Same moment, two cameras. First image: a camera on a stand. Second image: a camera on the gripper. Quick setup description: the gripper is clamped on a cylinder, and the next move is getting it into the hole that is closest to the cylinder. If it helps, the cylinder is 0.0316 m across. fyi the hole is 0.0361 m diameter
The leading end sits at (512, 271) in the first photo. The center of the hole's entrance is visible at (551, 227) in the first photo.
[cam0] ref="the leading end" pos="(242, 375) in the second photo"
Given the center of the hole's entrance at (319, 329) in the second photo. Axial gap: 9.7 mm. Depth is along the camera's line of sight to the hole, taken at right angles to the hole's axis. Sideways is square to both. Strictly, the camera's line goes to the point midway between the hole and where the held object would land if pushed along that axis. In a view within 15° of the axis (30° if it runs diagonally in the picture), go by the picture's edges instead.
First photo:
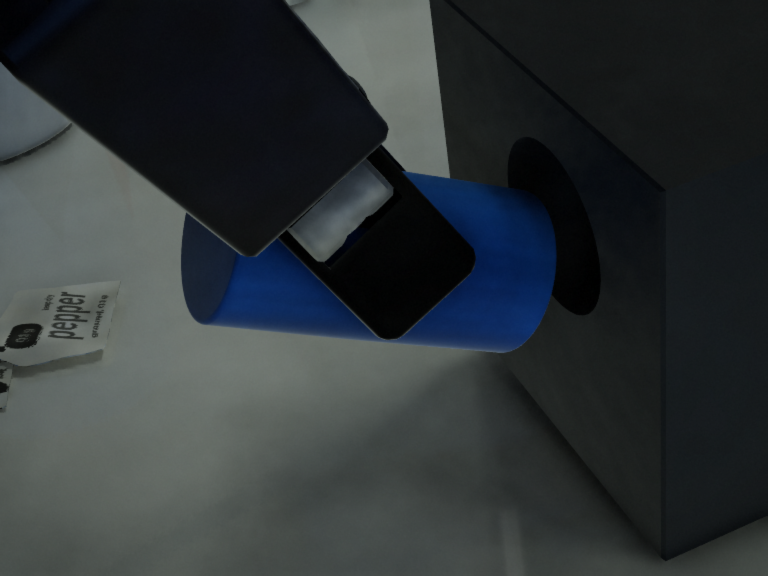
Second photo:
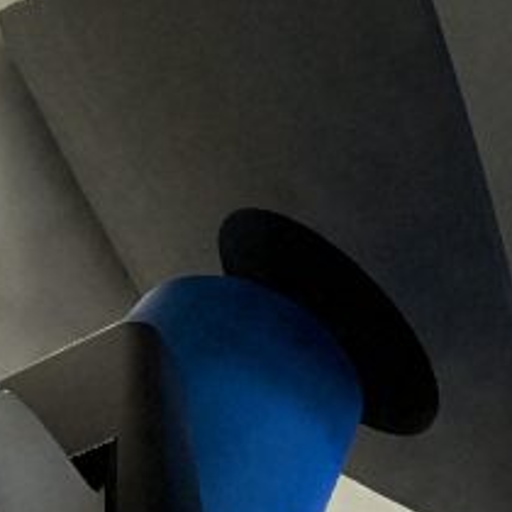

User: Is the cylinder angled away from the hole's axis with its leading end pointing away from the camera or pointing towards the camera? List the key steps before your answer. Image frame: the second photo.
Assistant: If it were straight, the cylinder would be seen about 73° from end-on
It's seen about 49° from end-on
Its rear end leans 73 - 49 = 24° towards the camera, so its leading end points away from the camera
Answer: Away
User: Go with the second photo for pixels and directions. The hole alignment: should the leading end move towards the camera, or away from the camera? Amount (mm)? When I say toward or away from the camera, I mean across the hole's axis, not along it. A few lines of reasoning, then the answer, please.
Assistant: The second photo: leading end at (242, 375), hole at (319, 329)
The first photo: leading end at (512, 271), hole at (551, 227)
Let g be the gap along the axis, d the offset away from the second photo's camera, and s the offset downward in the second photo
s ≈ -2.3 mm
In the second photo it looks 11.0 mm out along the axis: 0.91 g + 0.41 d + 0.01 s = 11.0
In the first photo it looks 5.2 mm across the axis (down is positive): 1.0 d + 0.02 s = 5.2
Solving: g = 9.7 mm, d = 5.2 mm
Answer: 5.2 mm towards
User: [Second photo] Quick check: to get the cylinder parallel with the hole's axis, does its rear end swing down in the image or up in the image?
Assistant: Up
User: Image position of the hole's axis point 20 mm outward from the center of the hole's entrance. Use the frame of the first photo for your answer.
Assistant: (457, 262)
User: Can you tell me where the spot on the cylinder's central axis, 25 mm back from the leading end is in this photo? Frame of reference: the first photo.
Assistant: (394, 256)
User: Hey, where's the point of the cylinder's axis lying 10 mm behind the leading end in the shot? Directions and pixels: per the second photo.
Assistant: (209, 429)
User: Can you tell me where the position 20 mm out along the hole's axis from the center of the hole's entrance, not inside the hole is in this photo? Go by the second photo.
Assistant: (201, 436)
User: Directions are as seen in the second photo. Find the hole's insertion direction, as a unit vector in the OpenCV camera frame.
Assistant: [0.69, -0.53, 0.49]
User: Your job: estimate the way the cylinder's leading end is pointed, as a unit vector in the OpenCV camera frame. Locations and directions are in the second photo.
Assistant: [0.35, -0.45, 0.82]
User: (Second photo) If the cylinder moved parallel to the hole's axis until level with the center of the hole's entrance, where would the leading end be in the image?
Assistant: (295, 328)
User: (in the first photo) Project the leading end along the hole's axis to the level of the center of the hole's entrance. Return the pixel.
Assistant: (557, 254)
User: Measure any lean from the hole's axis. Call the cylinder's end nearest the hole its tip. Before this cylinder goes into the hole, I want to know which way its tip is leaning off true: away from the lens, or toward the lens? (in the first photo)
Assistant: Away from the lens
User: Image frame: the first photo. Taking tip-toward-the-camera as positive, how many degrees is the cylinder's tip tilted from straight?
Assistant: -15 degrees
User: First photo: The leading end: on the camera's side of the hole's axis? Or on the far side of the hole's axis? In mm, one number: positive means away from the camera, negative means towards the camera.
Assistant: 2.4
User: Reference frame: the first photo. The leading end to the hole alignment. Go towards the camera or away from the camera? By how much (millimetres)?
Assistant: 2.4 mm towards
